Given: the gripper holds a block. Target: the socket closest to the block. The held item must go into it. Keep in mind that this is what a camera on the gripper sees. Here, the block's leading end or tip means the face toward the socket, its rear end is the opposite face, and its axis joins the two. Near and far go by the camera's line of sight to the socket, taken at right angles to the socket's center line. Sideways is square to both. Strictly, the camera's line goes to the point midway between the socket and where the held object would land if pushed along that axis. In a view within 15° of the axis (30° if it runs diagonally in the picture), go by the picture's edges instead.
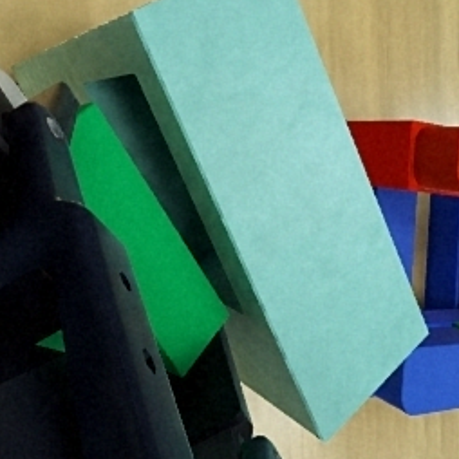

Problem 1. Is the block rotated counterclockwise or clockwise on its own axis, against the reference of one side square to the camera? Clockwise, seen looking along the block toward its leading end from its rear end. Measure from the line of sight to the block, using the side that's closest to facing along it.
clockwise
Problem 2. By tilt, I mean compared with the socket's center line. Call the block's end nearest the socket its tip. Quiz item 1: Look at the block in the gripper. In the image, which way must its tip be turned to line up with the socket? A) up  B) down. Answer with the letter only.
B
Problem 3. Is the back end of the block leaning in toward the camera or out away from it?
toward
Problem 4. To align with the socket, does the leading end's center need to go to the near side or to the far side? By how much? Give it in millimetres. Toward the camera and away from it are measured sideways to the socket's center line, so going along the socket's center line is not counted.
1.9 mm to the far side
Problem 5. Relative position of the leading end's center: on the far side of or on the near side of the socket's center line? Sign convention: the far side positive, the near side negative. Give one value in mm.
-1.9
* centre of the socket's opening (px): (158, 190)
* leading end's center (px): (130, 211)
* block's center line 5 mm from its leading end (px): (116, 224)
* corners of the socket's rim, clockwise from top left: (83, 83), (134, 72), (245, 315), (175, 278)
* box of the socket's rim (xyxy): [83, 72, 245, 315]
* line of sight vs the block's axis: 66°
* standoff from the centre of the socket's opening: 10.3 mm
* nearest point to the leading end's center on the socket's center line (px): (126, 210)
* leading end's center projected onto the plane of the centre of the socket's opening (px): (161, 191)
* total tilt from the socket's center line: 12°
